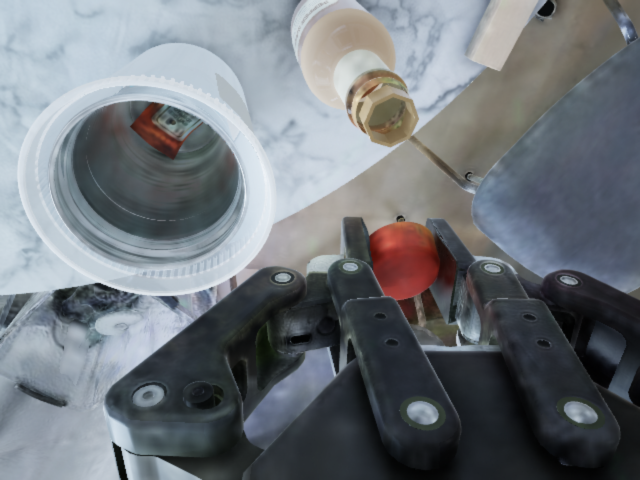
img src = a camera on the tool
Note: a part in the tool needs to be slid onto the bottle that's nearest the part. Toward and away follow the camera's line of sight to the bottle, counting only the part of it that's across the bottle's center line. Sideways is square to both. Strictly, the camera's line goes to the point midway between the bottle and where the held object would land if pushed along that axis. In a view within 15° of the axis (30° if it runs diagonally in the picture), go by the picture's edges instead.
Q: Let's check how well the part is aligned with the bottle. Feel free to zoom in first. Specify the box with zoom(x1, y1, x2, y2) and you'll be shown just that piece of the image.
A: zoom(210, 90, 490, 370)
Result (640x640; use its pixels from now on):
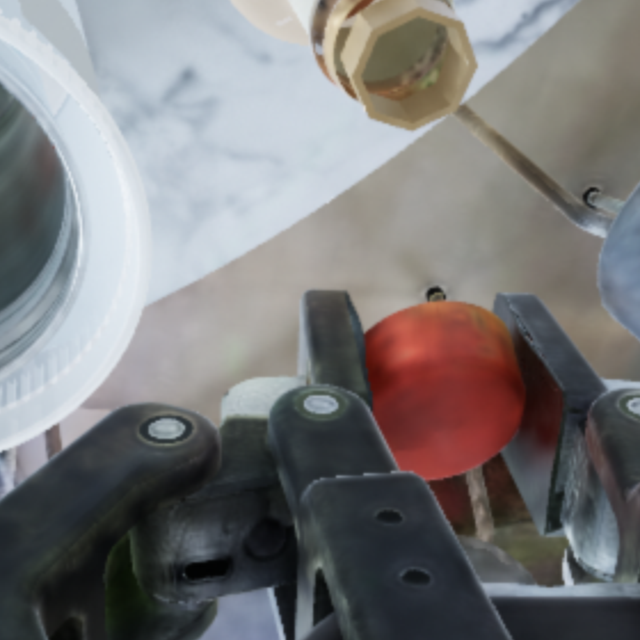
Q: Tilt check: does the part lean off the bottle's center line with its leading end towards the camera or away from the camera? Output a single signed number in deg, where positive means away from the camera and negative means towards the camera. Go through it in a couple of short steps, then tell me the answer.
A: Leading end at (427, 364)
10 mm back along its center line: (439, 408)
If it were straight, that would be at (446, 404)
The difference has a component of 0.6 px away from the camera
At about 5.21 px/mm, that's 0.6 / 5.21 = 0.1 mm
Its rear end leans asin(0.1 / 10) = 1° that way, so its leading end points towards the camera
=> -1
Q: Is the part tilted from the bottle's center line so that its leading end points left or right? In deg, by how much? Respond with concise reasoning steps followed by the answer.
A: Leading end at (427, 364)
10 mm back along its center line: (439, 408)
If it were straight, that would be at (446, 404)
The difference has a component of 7.7 px left
At about 6.97 px/mm, that's 7.7 / 6.97 = 1.1 mm
Its rear end leans asin(1.1 / 10) = 6° that way, so its leading end points right
=> right, 6°
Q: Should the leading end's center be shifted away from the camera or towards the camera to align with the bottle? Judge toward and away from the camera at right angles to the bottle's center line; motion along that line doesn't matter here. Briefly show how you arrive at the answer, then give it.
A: Leading end at (427, 364), bottle at (415, 71)
Gap along the axis ≈ 38.4 mm
Pushed straight on, it lands at (370, 240)
Its miss has a component of 123.0 px away from the camera
Scale that way ≈ 5.06 px/mm
Offset = 123.0 / 5.06 = 24.3 mm
=> towards
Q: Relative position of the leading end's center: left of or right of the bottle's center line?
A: left
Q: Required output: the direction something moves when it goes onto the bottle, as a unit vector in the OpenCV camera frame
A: [-0.13, -0.57, 0.81]
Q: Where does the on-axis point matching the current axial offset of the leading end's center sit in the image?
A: (489, 173)
